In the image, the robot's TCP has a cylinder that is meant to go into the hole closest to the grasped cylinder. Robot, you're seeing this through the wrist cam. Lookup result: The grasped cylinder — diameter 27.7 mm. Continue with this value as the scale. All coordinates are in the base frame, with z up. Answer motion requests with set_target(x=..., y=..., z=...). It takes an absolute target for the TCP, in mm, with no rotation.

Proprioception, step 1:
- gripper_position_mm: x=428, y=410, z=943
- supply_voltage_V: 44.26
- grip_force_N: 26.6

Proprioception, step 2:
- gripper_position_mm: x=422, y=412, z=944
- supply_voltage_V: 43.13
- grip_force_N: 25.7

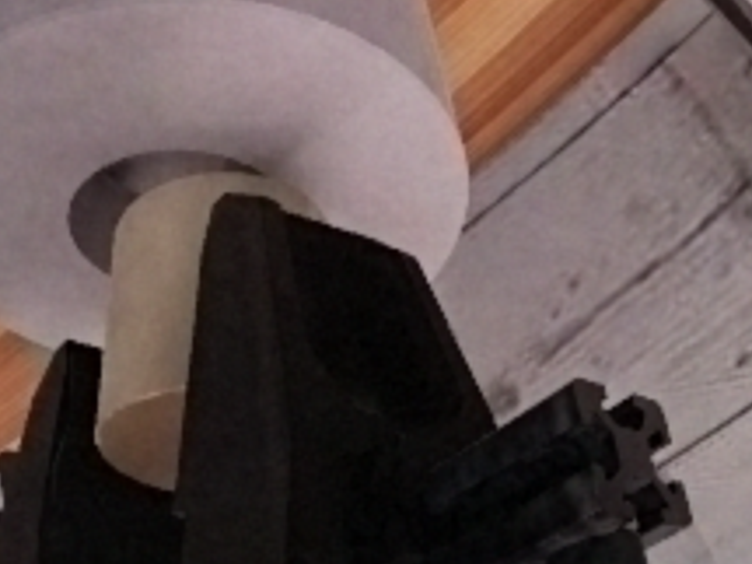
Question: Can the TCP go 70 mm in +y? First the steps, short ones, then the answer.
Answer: Now at x=422, y=412, z=944
Move by x=0, y=70, z=0
x: 422 + 0 = 422
y: 412 + 70 = 482
z: 944 + 0 = 944
So: set_target(x=422, y=482, z=944)
